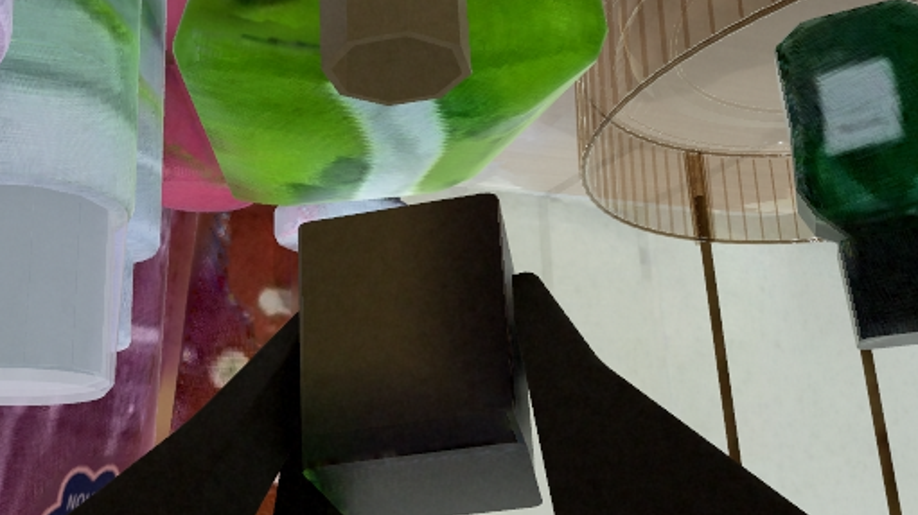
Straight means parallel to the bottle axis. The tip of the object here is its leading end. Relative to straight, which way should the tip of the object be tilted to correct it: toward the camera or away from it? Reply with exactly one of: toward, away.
toward
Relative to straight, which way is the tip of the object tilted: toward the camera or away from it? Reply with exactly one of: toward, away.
away
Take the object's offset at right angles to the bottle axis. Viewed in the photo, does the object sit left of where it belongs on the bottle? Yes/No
No
